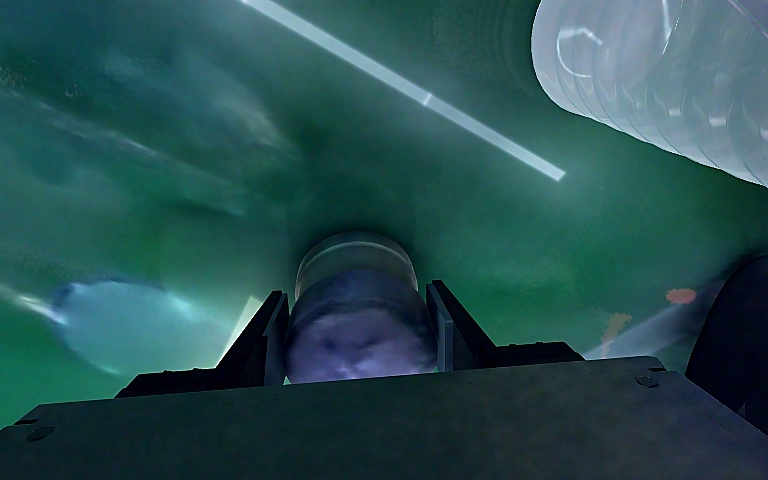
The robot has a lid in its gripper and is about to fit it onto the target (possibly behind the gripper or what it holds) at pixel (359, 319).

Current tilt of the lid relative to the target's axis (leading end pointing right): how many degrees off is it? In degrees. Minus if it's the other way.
2
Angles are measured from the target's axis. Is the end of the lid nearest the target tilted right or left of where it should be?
right
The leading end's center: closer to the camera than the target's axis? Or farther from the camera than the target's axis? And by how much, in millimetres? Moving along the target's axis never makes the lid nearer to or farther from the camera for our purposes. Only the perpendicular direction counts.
closer, 2.6 mm
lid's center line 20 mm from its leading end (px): (361, 362)
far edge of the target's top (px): (362, 363)
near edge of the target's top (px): (355, 268)
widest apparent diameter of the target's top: 125 px
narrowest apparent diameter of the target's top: 95 px
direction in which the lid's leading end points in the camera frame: [-0.08, -0.49, 0.87]
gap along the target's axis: 8.4 mm
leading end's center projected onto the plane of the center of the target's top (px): (359, 315)
